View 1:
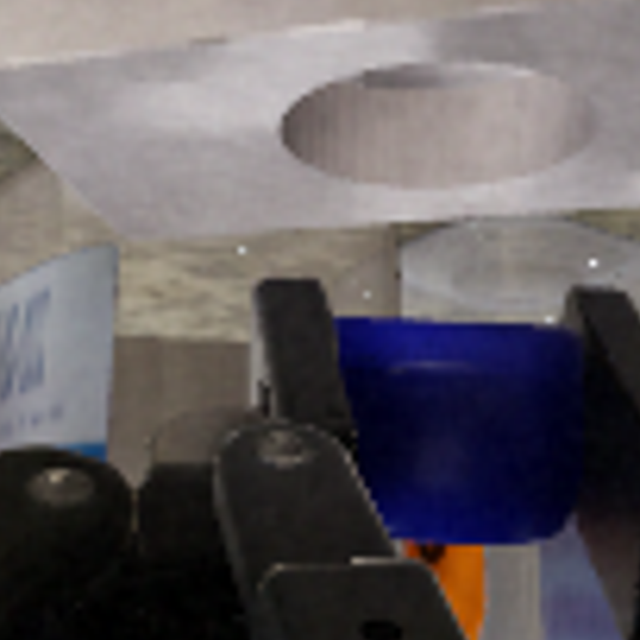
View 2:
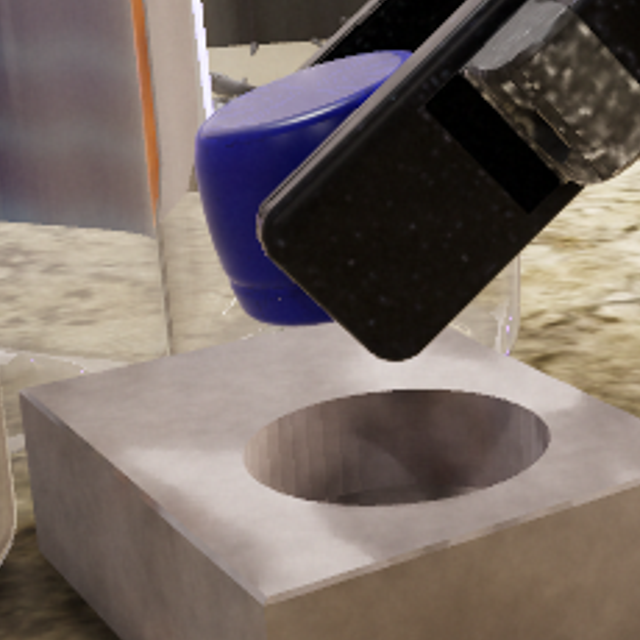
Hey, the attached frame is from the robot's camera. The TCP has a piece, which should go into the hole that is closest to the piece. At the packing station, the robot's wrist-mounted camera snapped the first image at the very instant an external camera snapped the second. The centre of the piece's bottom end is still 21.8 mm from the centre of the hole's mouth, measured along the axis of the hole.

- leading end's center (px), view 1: x=442, y=320
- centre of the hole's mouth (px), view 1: x=436, y=131
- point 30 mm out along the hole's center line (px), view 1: x=443, y=389
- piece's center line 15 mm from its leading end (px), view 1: x=439, y=458
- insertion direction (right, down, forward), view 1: [0.04, -0.92, 0.38]
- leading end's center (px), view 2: x=372, y=270
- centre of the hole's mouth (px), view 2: x=398, y=442
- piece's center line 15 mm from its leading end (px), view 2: x=327, y=152
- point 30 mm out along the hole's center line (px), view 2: x=383, y=199
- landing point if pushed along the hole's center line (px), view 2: x=383, y=445
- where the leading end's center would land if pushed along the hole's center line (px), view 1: x=437, y=137
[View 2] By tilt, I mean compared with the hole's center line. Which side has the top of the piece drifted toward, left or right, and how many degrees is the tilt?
Left, 16°
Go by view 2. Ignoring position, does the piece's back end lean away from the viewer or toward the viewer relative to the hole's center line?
toward
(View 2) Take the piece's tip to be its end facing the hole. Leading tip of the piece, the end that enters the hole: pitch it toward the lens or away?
Toward the lens
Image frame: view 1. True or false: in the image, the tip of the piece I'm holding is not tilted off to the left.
True
